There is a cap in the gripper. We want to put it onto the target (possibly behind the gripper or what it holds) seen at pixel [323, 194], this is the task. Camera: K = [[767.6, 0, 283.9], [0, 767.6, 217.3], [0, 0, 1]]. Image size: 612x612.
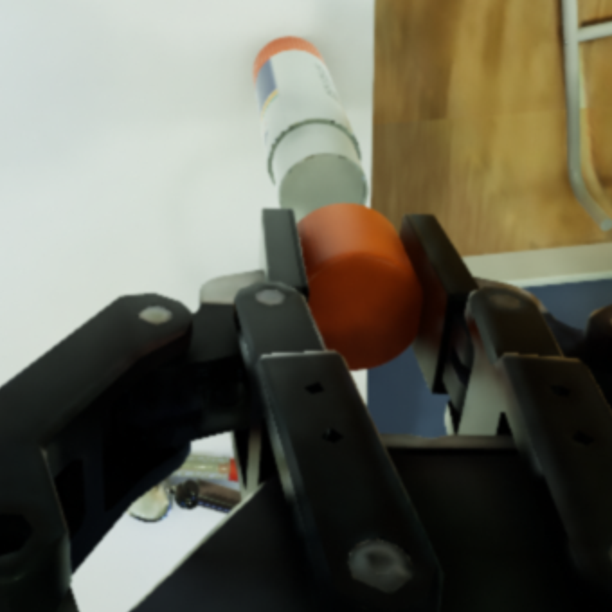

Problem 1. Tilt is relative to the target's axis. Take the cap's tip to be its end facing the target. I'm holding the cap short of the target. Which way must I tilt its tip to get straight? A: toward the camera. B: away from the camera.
A
